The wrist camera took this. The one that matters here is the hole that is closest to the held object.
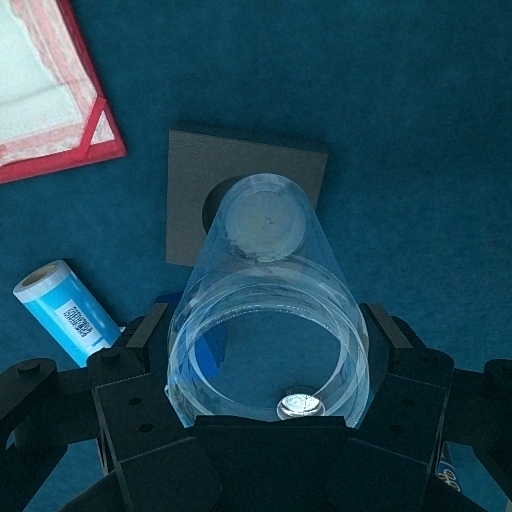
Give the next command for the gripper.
Tilt the held object's rear end 10° away from the camera, pivoting on its leading end. Shift the held object 13 mm left and 10 mm away from the camera. Then guide it straight in.
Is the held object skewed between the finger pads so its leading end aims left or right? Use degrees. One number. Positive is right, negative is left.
0
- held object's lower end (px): [265, 218]
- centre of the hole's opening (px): [247, 219]
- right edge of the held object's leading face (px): [310, 224]
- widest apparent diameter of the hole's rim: 92 px
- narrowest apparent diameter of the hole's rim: 83 px
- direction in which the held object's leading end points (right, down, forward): [0.01, -0.35, 0.94]
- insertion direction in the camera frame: [0.06, -0.51, 0.86]
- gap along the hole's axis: 14 mm
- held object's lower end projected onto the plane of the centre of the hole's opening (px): [266, 209]
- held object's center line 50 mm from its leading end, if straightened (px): [262, 252]
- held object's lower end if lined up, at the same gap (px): [246, 227]
